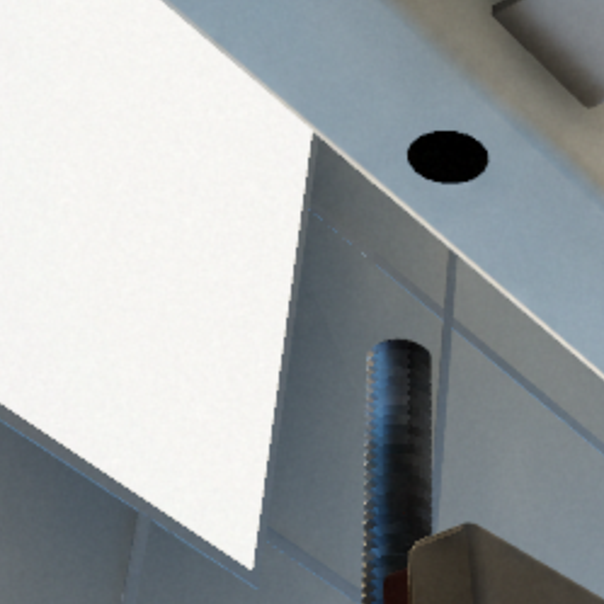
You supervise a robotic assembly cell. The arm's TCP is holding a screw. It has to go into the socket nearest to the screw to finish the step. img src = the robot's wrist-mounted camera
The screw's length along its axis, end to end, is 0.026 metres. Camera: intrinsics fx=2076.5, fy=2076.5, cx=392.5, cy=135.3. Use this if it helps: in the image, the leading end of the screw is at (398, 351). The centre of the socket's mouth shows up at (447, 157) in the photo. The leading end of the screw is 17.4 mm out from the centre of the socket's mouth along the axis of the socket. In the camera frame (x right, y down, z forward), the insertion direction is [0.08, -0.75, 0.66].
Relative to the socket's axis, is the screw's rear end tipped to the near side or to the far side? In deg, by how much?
Far side, 1°
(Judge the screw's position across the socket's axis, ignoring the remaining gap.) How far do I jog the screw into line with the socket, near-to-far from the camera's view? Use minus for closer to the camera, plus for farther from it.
-2 mm
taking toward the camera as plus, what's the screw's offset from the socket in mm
-2 mm
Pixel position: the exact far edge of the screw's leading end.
(397, 370)
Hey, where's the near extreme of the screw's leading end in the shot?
(400, 332)
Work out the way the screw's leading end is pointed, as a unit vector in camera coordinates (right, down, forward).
[0.01, -0.76, 0.65]
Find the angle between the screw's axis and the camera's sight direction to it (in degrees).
55°
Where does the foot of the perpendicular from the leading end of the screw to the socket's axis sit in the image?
(431, 338)
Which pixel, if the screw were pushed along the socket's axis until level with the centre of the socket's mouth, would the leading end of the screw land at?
(417, 171)
